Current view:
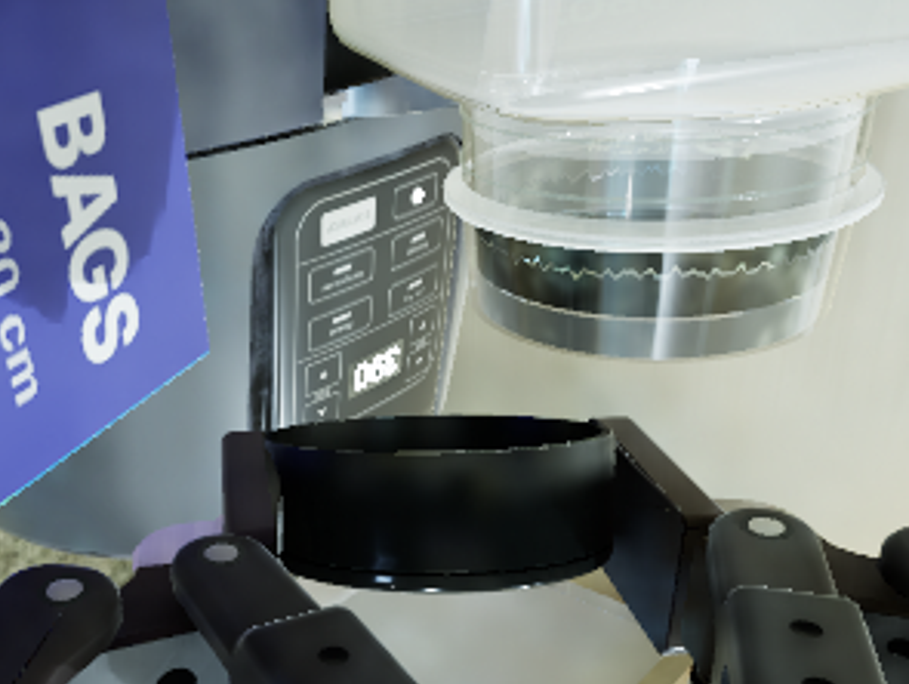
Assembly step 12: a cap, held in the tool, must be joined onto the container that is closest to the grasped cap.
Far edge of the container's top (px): [629, 240]
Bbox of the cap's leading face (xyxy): [260, 414, 613, 454]
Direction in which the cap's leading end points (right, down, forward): [-0.03, -0.99, -0.12]
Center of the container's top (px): [641, 293]
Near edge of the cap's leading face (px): [409, 454]
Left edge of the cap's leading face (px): [265, 431]
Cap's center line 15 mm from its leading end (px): [433, 524]
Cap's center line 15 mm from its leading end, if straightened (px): [433, 510]

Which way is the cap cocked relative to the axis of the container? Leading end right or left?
Left
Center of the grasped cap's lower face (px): [432, 430]

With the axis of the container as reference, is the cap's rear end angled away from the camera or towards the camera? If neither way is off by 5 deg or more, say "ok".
Towards
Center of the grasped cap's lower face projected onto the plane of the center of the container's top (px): [429, 302]
